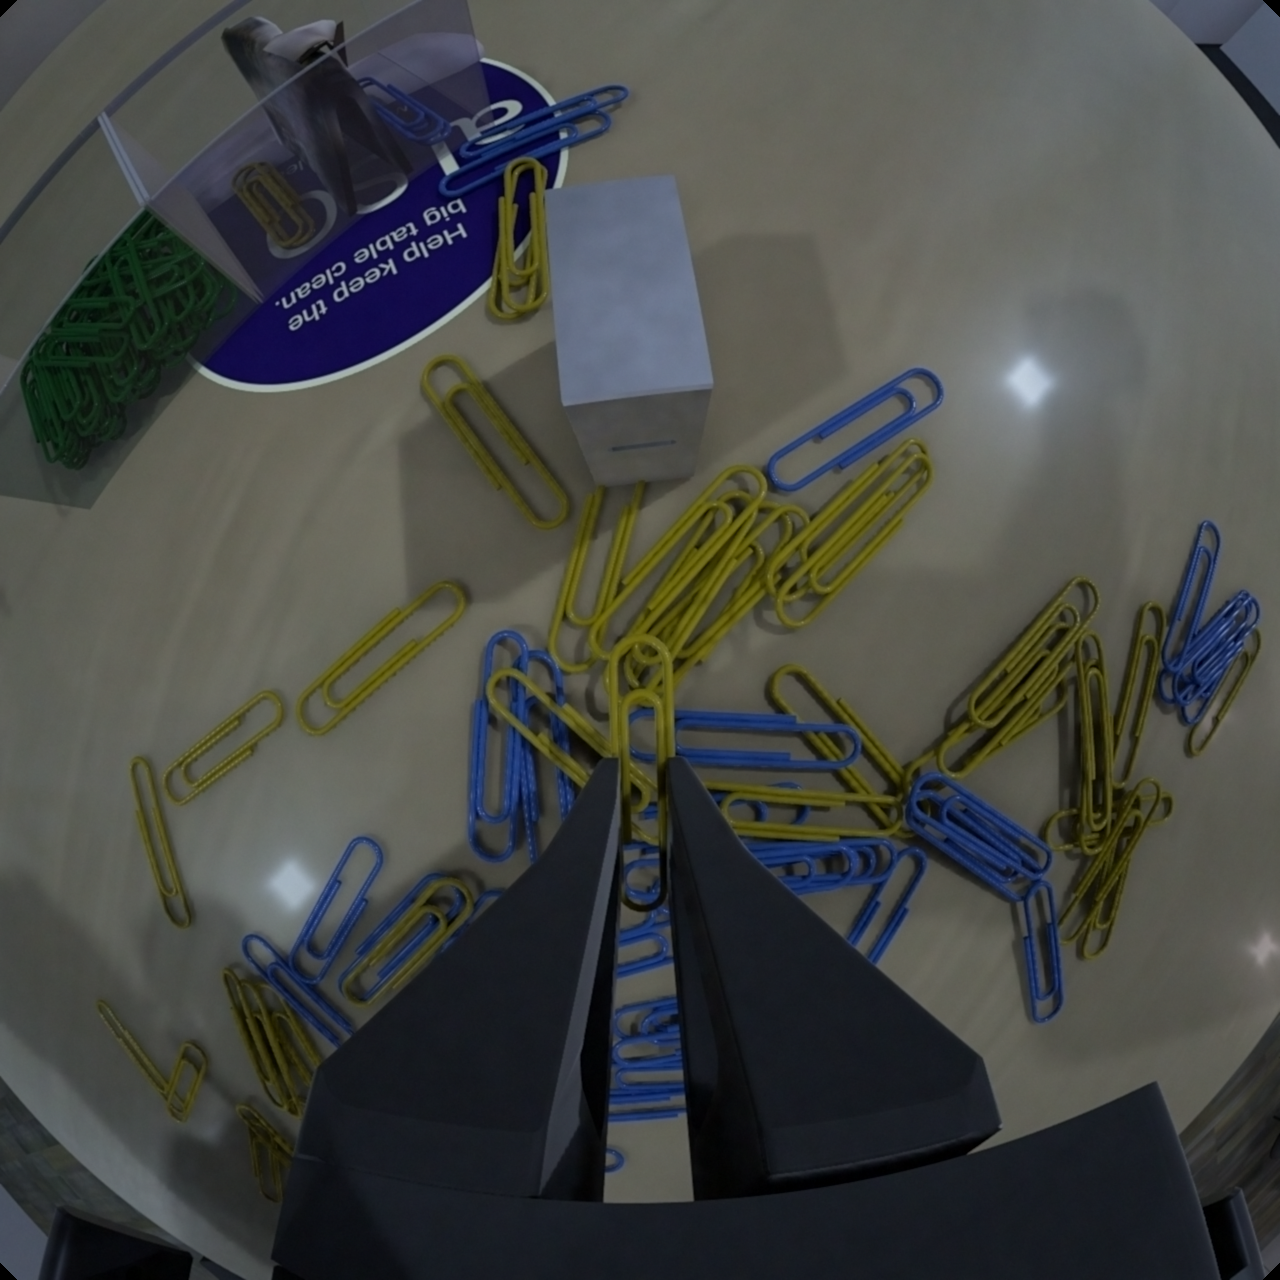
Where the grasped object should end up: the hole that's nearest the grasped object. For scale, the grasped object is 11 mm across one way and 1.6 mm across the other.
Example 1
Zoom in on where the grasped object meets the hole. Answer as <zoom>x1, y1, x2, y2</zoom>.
<zoom>320, 340, 940, 960</zoom>
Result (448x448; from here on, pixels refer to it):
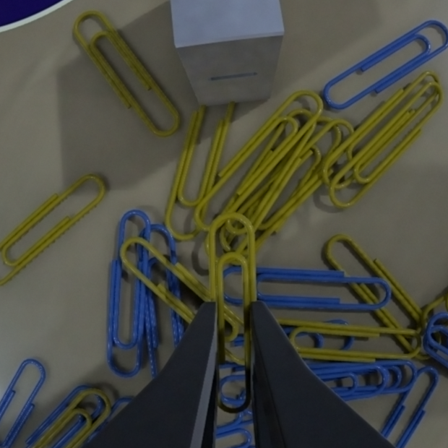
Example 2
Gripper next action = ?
Swing the grasped object's rear end 5.0° to the right, pivoting on its leading end. Twist it 3.3° clockwise, as seen from its rear end. Shift the grasped object 0.004 m to the right and 0.004 m toward the viewer. Then guide it straight in.
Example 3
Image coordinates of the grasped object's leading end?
(230, 212)
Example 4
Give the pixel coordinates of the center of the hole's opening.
(232, 76)
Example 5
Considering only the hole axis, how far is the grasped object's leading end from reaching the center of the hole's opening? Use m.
0.032 m
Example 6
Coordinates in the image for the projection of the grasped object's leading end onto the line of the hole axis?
(248, 209)
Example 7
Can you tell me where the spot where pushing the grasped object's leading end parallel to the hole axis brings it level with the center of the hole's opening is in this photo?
(215, 83)
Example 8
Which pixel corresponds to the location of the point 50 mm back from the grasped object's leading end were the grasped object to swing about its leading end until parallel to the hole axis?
(253, 409)
